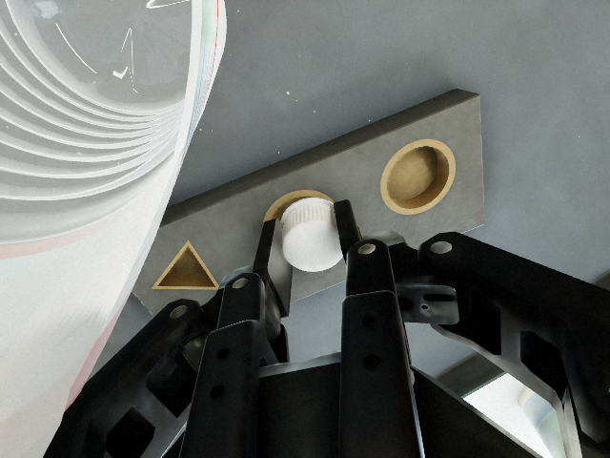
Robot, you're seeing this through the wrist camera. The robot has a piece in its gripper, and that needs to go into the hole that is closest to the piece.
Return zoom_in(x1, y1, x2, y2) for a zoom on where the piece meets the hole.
zoom_in(240, 160, 370, 290)
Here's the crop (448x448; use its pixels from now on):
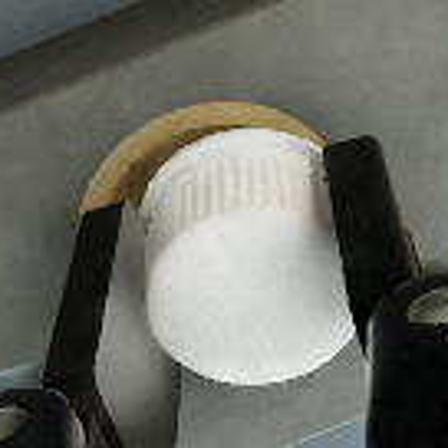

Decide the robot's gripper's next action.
Swing the piece's back end 11 deg to the right and 2 deg nearer to the camera, pivoting on its leading end. Shift the piece 4.3 mm to the left and 3.4 mm further from the camera. Then guide it straight in.
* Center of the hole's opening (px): [215, 229]
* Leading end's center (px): [249, 222]
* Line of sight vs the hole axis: 32 deg
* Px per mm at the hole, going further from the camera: 6.5
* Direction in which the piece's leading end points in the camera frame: [-0.03, -0.59, 0.81]
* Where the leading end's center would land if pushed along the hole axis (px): [237, 195]
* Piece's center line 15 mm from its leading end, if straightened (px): [277, 286]
